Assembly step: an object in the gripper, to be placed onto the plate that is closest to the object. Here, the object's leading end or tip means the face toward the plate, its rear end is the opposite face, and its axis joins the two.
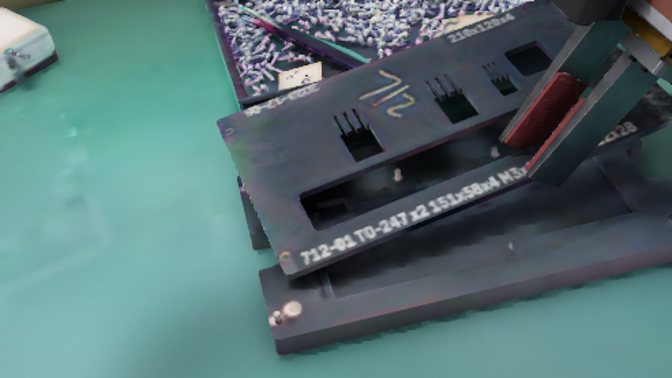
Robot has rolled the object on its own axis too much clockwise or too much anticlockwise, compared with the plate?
anticlockwise
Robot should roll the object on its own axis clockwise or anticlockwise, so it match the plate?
clockwise
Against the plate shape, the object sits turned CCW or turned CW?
CCW
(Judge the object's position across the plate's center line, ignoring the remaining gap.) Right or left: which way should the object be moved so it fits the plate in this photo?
right
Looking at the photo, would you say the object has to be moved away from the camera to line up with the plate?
No
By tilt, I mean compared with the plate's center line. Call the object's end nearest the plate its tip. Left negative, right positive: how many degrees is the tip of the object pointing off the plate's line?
3°
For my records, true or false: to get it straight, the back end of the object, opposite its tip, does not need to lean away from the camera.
False
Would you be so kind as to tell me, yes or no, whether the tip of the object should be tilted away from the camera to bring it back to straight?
No
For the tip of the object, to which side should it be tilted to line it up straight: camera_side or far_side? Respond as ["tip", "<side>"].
["tip", "camera_side"]
